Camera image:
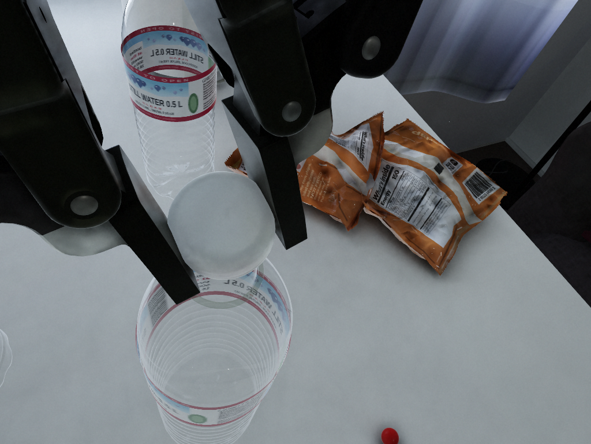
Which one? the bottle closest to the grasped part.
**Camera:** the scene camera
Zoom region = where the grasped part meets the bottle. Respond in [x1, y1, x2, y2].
[130, 160, 290, 320]
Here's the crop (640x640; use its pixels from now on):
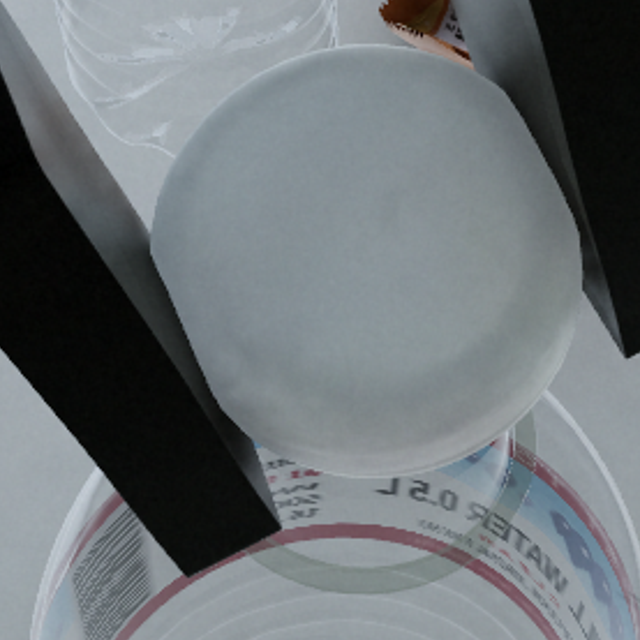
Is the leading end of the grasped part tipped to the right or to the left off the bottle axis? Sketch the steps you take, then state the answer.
Leading end at [382, 279]
10 mm back along its center line: [365, 240]
If it were straight, that would be at [388, 193]
The difference has a component of 20.0 px to the left
At about 15.51 px/mm, that's 20.0 / 15.51 = 1.3 mm
Its rear end leans asin(1.3 / 10) = 7° that way, so its leading end points to the right
So: right
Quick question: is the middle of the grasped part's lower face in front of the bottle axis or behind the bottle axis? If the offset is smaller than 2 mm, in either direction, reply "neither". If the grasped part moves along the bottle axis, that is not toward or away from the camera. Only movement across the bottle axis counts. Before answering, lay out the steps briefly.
Leading end at [382, 279], bottle at [374, 368]
Gap along the axis ≈ 12.1 mm
Pushed straight on, it lands at [376, 368]
Its miss has a component of 0.8 px away from the viewer
Scale that way ≈ 11.09 px/mm
Offset = 0.8 / 11.09 = 0.1 mm
So: neither
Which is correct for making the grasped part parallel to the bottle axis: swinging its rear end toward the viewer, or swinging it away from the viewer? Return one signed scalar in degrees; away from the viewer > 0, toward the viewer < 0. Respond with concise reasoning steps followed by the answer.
Leading end at [382, 279]
10 mm back along its center line: [365, 240]
If it were straight, that would be at [388, 193]
The difference has a component of 41.6 px toward the viewer
At about 12.2 px/mm, that's 41.6 / 12.2 = 3.4 mm
Its rear end leans asin(3.4 / 10) = 20° that way, so its leading end points away from the viewer
So: 20
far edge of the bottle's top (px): [382, 250]
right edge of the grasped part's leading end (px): [582, 286]
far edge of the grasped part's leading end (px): [386, 93]
